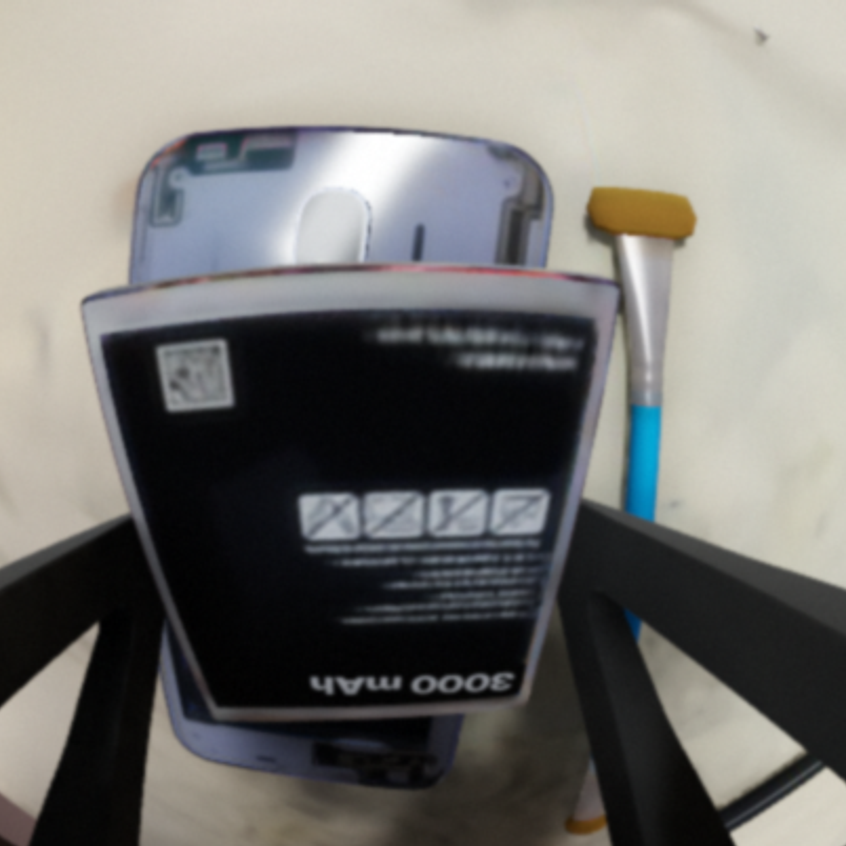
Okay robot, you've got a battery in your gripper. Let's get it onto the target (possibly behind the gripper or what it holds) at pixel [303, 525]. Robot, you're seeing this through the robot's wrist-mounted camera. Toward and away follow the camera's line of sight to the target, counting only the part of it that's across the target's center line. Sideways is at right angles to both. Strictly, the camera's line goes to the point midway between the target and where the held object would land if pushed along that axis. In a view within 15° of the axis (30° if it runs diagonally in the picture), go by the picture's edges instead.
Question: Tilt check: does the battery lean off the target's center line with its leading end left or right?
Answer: Left
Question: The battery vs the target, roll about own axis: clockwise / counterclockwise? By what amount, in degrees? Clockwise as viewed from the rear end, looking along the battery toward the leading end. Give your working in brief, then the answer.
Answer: Across its leading end, its midline runs from [157, 548] to [559, 534]
Matched to the target, that would run from [153, 533] to [555, 549]
So it's rolled about 5° counterclockwise
Answer: 5 degrees counterclockwise
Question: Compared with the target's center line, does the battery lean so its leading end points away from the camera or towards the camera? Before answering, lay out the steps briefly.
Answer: Leading end at [356, 541]
10 mm back along its center line: [356, 587]
If it were straight, that would be at [347, 573]
The difference has a component of 10.1 px away from the camera
At about 6.62 px/mm, that's 10.1 / 6.62 = 1.5 mm
Its rear end leans asin(1.5 / 10) = 9° that way, so its leading end points towards the camera
Answer: Towards
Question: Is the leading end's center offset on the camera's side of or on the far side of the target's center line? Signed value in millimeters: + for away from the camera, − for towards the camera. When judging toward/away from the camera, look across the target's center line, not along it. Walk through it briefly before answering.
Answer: Leading end at [356, 541], target at [303, 525]
Gap along the axis ≈ 23.8 mm
Pushed straight on, it lands at [372, 489]
Its miss has a component of 61.7 px towards the camera
Scale that way ≈ 4.76 px/mm
Offset = 61.7 / 4.76 = 13.0 mm
Answer: -13.0
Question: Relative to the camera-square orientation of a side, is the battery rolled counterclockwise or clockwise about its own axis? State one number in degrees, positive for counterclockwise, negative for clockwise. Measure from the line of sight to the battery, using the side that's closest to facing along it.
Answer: 3
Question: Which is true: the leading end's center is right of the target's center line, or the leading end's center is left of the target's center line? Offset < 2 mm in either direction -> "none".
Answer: Right
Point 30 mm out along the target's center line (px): [261, 604]
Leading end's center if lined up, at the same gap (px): [271, 584]
